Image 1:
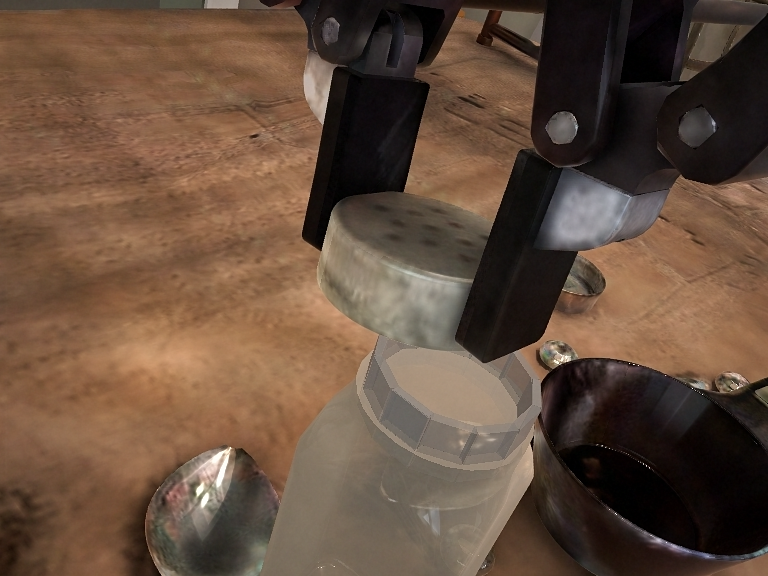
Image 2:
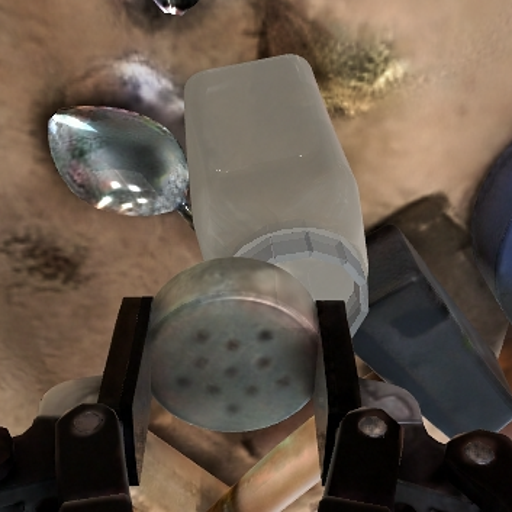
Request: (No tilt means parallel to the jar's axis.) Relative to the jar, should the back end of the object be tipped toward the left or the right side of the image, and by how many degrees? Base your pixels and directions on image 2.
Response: Toward the right side, 5 degrees
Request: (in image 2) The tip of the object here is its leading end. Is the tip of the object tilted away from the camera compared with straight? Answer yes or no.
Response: yes
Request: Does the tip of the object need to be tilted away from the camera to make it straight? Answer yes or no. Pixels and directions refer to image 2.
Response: no
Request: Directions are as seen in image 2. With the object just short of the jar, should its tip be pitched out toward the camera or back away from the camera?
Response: Out toward the camera
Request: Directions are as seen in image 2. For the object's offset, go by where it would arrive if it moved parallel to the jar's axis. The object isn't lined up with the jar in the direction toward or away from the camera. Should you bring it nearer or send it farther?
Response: Farther
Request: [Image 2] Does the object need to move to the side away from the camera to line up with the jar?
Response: Yes
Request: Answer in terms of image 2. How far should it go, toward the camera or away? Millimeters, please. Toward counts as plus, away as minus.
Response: -3 mm
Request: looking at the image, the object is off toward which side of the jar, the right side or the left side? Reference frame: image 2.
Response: the left side
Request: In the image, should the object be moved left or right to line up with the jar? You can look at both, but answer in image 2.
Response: Right
